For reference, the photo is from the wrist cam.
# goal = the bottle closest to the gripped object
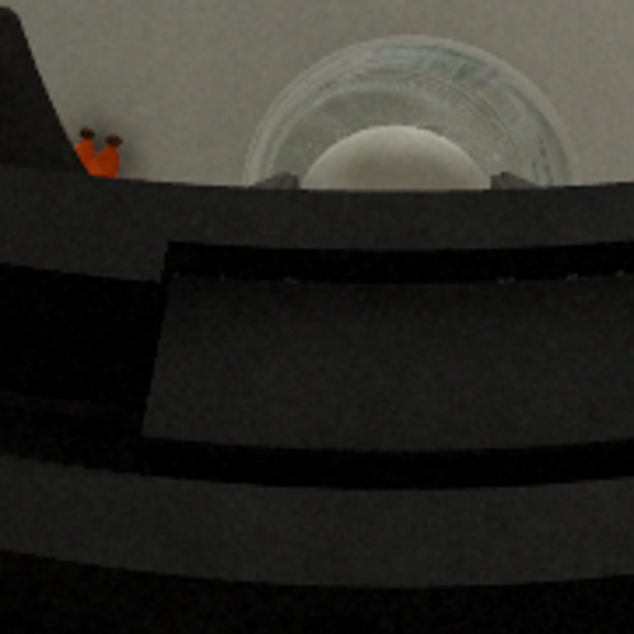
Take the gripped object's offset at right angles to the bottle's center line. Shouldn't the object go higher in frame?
Yes

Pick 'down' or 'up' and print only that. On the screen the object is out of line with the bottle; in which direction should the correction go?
up
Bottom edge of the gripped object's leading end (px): (395, 309)

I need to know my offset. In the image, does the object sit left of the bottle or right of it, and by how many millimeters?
Left of it, 7.0 mm

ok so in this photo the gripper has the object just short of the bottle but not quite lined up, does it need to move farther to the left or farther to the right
farther to the right

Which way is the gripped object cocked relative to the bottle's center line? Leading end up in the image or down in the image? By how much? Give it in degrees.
Can't tell exactly from this view: probably between 26 degrees up and 12 degrees down. I'd look again from closer, or from another side.
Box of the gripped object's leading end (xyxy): [296, 124, 494, 309]

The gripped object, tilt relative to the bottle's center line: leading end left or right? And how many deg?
Can't tell exactly from this view: probably between 20 degrees left and 17 degrees right. A closer look or another angle would help.
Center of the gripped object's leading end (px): (395, 218)
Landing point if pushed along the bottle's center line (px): (392, 217)
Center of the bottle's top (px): (440, 198)

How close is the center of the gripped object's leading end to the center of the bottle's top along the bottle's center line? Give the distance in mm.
Unclear from nearly end-on: roughly 0 to 10 mm. A side view would settle it.
